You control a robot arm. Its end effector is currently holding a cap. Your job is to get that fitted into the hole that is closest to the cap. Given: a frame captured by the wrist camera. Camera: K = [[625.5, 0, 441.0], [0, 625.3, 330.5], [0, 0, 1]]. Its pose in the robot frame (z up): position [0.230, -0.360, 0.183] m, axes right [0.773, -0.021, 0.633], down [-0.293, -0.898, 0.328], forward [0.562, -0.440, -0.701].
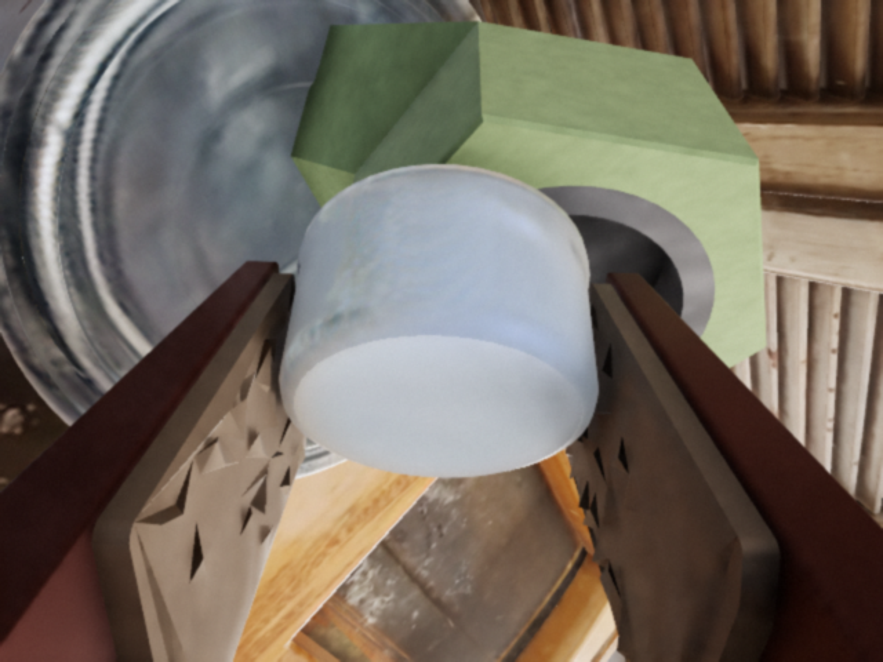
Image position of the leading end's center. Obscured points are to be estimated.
(443, 278)
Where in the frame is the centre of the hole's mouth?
(554, 319)
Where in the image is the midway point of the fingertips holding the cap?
(439, 366)
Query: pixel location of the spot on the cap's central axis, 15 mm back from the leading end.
(438, 396)
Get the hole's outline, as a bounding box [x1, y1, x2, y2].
[430, 214, 683, 399]
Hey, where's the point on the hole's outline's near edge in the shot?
(555, 215)
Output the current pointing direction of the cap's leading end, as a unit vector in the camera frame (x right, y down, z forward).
[0.03, -0.80, 0.60]
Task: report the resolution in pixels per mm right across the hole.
7.7
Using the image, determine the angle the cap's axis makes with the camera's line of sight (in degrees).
48°
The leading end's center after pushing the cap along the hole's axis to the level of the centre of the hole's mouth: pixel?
(444, 240)
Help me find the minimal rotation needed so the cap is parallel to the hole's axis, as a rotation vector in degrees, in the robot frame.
[-7, 0, -6]
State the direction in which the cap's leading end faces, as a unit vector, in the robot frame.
[0.60, 0.46, -0.66]
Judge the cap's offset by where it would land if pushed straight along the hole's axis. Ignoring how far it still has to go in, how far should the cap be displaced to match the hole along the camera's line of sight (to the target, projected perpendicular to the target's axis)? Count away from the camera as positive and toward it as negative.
+14.1 mm
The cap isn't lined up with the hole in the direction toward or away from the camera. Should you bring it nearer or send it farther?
Farther
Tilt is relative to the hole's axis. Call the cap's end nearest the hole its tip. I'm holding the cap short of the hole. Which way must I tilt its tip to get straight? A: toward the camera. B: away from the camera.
B
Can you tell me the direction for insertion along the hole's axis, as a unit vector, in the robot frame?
[0.63, 0.31, -0.71]
